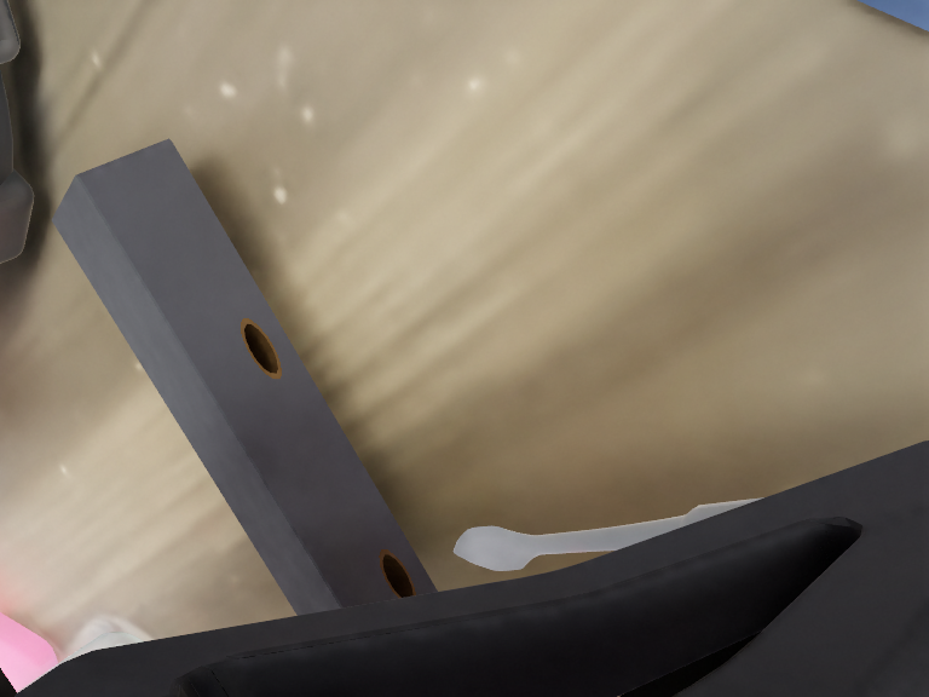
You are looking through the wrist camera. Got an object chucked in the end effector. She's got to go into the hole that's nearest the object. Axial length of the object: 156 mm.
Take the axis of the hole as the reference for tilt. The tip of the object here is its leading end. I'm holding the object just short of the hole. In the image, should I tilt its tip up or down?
Up

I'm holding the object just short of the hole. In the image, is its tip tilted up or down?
Down

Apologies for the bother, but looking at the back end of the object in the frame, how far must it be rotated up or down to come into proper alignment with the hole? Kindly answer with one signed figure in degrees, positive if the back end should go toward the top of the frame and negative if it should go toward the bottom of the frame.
-4°

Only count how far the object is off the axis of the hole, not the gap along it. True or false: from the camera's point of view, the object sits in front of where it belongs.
True

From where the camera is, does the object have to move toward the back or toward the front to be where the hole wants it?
back

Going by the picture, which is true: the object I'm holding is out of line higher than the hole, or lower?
higher

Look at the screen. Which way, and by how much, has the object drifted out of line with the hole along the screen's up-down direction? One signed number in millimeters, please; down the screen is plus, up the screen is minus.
-5 mm
